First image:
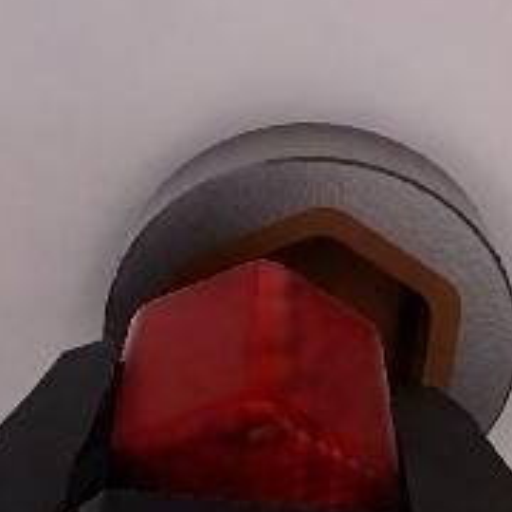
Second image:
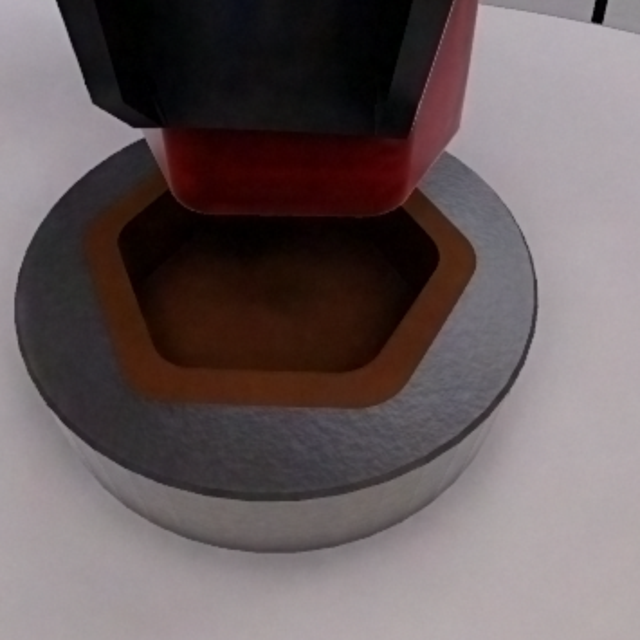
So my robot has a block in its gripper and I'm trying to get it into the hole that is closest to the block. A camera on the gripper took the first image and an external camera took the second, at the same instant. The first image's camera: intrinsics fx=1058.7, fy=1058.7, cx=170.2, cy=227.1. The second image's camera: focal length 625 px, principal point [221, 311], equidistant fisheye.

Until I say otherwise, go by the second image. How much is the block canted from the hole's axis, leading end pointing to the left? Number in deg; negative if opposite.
0
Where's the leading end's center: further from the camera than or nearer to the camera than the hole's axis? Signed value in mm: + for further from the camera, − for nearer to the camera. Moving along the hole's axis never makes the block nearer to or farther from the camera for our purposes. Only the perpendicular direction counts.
9.1
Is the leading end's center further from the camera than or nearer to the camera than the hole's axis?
further
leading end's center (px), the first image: [251, 375]
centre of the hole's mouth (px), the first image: [306, 352]
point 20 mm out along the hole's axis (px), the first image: [307, 416]
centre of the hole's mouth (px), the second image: [273, 245]
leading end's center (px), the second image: [293, 122]
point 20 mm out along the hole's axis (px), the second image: [266, 119]
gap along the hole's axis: 13.6 mm
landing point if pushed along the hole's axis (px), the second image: [294, 200]
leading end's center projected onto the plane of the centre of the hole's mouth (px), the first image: [254, 334]
